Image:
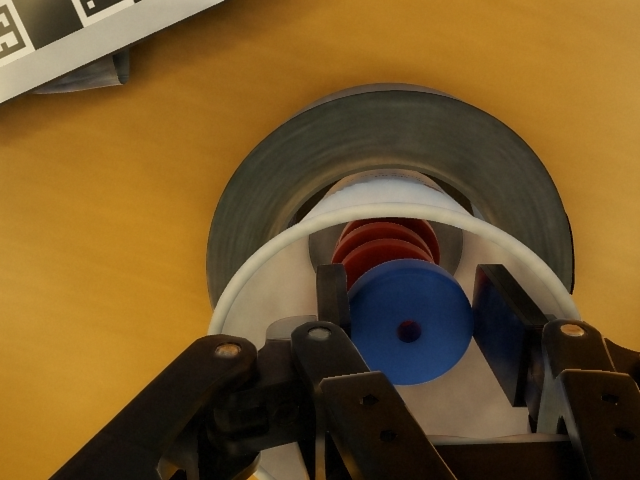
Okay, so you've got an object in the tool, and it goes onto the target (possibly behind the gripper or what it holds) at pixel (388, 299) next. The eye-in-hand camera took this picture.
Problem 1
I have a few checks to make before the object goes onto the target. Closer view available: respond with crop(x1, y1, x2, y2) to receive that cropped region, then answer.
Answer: crop(310, 190, 540, 420)
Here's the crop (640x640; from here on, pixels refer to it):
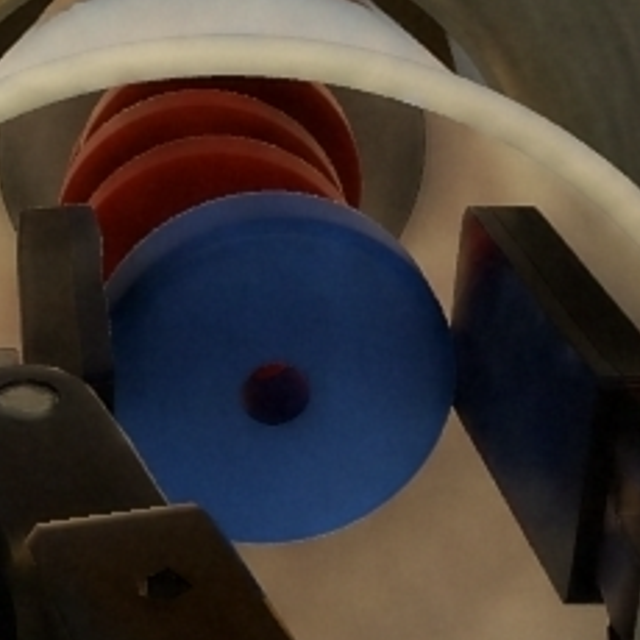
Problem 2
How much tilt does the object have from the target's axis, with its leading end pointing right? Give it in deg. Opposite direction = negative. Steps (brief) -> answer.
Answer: Leading end at [259, 348]
10 mm back along its center line: [275, 395]
If it were straight, that would be at [264, 392]
The difference has a component of 10.5 px right
At about 10.12 px/mm, that's 10.5 / 10.12 = 1.0 mm
Its rear end leans asin(1.0 / 10) = 6° that way, so its leading end points left
So: -6
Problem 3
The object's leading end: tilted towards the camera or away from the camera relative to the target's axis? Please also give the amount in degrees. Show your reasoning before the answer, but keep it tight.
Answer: If it were straight, the object would be seen about 26° from end-on
It's seen about 29° from end-on
Its rear end leans 29 - 26 = 3° away from the camera, so its leading end points towards the camera
So: 3° towards
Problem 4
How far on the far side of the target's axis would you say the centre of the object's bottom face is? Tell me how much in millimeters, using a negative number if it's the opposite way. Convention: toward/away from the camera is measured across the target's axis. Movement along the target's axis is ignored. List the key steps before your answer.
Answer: Leading end at [259, 348], target at [217, 305]
Gap along the axis ≈ 22.1 mm
Pushed straight on, it lands at [250, 265]
Its miss has a component of 37.4 px towards the camera
Scale that way ≈ 7.76 px/mm
Offset = 37.4 / 7.76 = 4.8 mm
So: -4.8
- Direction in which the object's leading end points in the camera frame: [-0.03, -0.35, 0.94]
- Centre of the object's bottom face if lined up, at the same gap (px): [222, 391]
